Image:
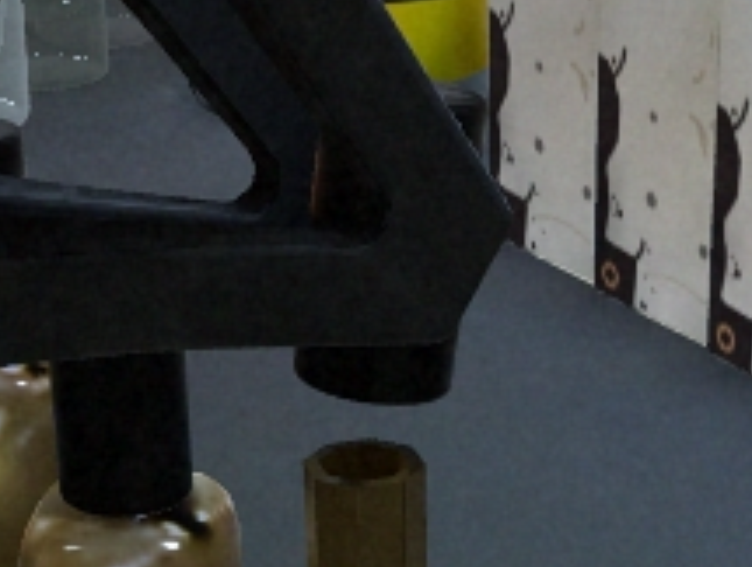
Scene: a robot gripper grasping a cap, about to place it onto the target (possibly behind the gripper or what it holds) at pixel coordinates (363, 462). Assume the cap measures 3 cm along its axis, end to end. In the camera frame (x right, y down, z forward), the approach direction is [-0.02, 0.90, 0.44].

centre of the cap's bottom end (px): (372, 382)
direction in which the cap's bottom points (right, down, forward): [-0.15, 0.93, 0.35]
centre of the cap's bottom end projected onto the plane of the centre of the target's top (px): (373, 436)

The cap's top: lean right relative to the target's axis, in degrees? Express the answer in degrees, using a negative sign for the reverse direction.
8

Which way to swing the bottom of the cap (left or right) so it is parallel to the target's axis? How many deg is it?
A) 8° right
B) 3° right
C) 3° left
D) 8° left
A

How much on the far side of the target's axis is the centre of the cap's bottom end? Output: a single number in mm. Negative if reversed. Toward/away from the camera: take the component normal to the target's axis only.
6.4

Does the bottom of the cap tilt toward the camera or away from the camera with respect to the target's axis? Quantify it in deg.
toward, 5°

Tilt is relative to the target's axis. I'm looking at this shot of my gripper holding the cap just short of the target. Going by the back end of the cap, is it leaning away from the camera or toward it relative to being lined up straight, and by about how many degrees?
Away from the camera, 5°

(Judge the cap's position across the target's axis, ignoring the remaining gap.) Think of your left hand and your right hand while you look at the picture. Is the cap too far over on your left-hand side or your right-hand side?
It's too far over on the right-hand side.

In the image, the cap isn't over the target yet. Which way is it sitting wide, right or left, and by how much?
Right, 1.0 mm
